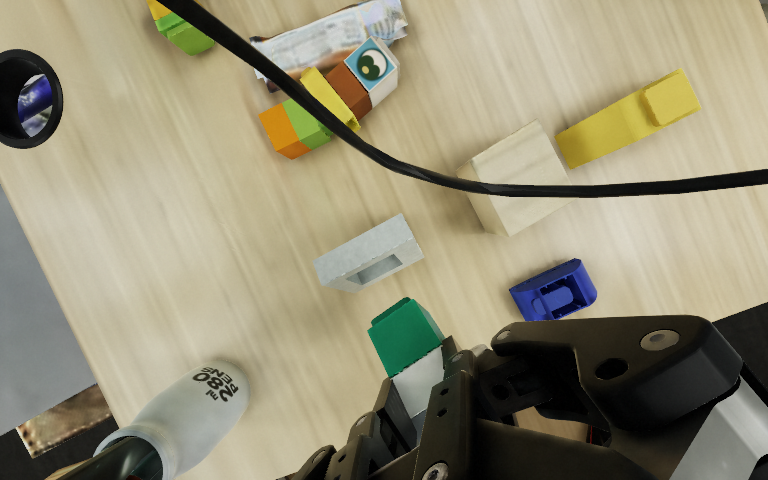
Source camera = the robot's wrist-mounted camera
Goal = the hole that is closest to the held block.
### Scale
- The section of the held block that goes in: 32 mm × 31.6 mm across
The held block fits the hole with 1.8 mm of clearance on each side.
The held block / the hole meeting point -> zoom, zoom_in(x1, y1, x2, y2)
zoom_in(260, 190, 510, 440)
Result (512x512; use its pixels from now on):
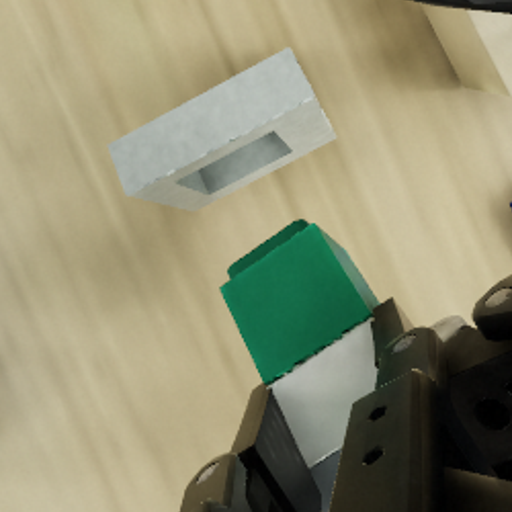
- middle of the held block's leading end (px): (278, 253)
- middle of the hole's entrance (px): (237, 165)
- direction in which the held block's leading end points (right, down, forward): [-0.44, -0.69, 0.57]
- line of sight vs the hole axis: 75°
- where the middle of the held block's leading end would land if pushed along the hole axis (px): (233, 154)
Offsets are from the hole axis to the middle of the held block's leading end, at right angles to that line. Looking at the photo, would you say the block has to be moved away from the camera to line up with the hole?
Yes
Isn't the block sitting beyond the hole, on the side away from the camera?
No
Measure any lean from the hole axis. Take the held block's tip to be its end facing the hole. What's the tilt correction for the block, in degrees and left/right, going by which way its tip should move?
4° right
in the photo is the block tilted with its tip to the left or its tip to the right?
left
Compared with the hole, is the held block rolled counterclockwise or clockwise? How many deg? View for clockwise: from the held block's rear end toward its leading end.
counterclockwise, 3°
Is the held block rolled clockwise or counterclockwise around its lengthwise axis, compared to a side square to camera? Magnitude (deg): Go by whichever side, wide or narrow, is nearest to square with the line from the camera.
counterclockwise, 13°
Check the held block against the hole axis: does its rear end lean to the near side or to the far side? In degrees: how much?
near side, 15°
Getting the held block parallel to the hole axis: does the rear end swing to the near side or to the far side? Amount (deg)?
far side, 15°
